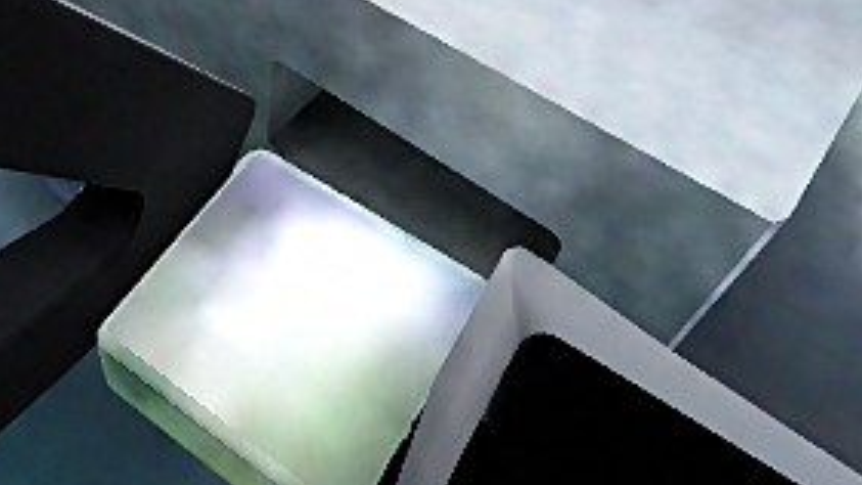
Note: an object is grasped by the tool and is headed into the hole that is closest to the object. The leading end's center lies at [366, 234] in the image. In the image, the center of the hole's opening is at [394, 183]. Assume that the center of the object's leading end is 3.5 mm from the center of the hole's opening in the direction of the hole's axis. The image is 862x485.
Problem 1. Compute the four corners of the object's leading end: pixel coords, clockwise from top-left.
[256, 138], [505, 285], [480, 333], [253, 192]
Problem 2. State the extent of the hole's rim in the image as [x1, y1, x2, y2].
[267, 56, 566, 317]
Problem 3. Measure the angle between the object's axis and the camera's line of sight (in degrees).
59.8
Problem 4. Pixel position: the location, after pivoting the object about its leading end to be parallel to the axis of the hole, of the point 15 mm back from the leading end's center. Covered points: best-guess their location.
[258, 353]
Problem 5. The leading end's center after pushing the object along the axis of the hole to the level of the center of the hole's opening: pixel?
[388, 209]
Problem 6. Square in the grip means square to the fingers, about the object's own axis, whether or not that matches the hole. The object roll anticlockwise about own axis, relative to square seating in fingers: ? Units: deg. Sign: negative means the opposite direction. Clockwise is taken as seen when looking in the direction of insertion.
0.3
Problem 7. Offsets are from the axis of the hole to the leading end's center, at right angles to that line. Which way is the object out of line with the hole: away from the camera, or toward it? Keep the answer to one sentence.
It is out of line away from the camera.
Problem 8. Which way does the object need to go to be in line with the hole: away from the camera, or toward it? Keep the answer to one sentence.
It needs to go toward the camera.
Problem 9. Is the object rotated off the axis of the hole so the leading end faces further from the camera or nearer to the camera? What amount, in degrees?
1.9 degrees further
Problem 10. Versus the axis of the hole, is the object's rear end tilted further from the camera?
no
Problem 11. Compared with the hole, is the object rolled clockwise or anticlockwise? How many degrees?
0.9 degrees clockwise
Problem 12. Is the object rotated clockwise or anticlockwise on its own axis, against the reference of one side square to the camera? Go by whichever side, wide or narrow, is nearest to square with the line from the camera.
anticlockwise
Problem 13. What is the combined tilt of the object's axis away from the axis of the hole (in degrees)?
5.1
